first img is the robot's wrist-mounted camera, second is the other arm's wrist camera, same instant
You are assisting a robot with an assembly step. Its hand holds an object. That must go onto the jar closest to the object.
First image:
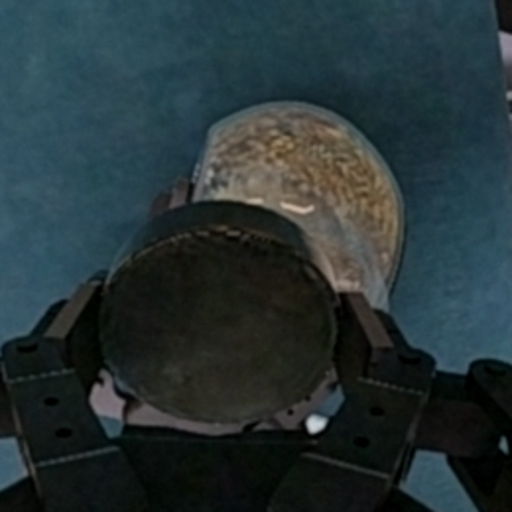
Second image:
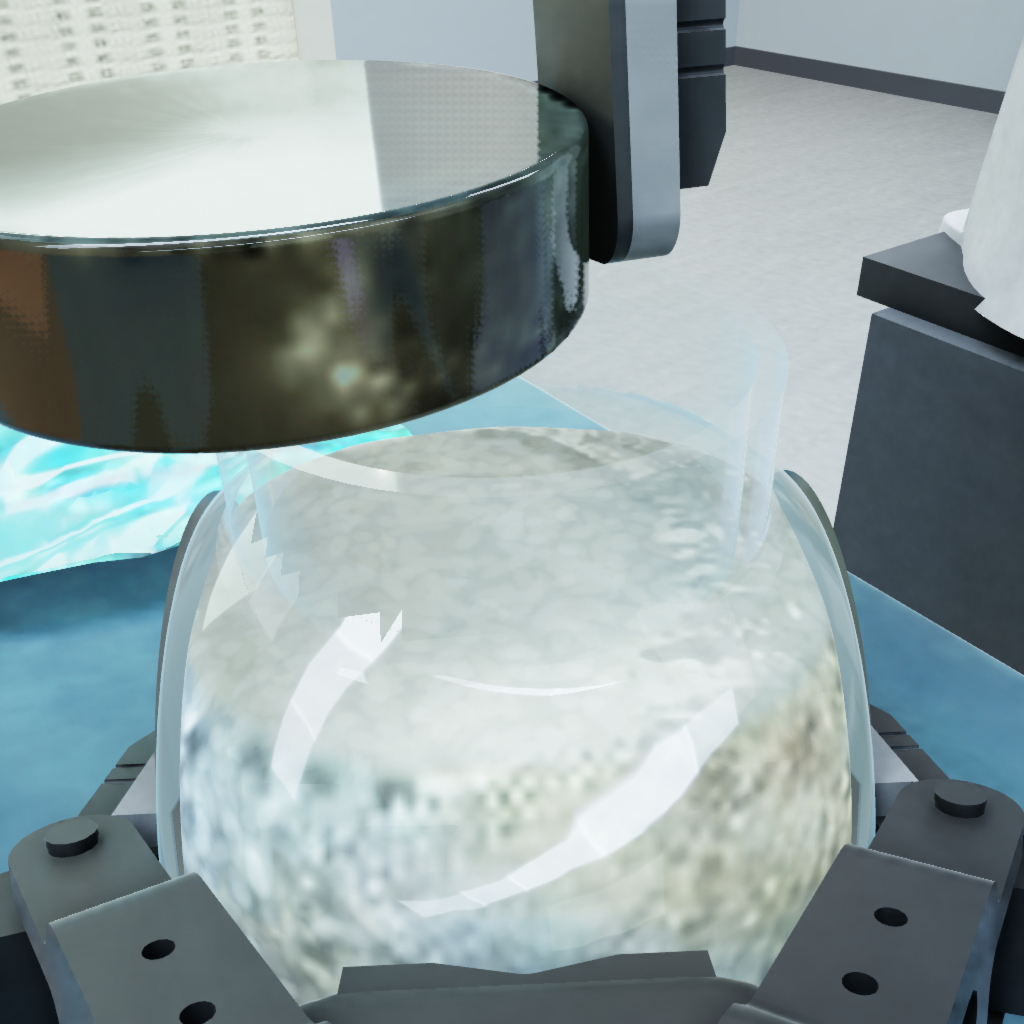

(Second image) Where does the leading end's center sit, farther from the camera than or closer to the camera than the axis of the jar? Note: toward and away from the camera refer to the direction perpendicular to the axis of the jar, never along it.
Farther

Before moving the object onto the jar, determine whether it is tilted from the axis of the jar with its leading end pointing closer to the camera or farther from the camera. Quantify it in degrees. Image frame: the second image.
Farther, 0.6°

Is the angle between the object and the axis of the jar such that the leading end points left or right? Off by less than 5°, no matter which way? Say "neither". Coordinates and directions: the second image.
neither

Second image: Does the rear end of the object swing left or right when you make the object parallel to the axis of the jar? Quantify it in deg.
Right, 0.6°

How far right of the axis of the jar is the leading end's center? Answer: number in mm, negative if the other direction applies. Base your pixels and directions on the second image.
-22.3

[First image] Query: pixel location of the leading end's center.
(221, 303)

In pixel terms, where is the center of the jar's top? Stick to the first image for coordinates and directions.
(291, 320)

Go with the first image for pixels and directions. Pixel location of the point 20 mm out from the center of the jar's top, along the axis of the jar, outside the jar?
(297, 362)

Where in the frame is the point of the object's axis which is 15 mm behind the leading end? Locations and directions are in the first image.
(219, 335)

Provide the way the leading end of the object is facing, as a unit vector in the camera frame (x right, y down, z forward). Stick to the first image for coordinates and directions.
[-0.01, -0.47, 0.88]

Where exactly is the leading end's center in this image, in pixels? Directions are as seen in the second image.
(276, 297)

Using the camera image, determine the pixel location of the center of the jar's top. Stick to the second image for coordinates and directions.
(495, 344)

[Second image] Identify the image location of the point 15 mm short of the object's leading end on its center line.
(252, 151)

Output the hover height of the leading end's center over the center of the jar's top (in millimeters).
4.8 mm

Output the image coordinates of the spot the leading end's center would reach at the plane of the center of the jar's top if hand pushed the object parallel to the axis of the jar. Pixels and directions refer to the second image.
(282, 340)

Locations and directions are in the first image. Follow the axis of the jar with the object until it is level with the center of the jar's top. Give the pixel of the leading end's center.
(221, 294)

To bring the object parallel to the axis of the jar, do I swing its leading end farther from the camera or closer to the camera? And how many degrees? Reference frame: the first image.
Farther, 0.4°
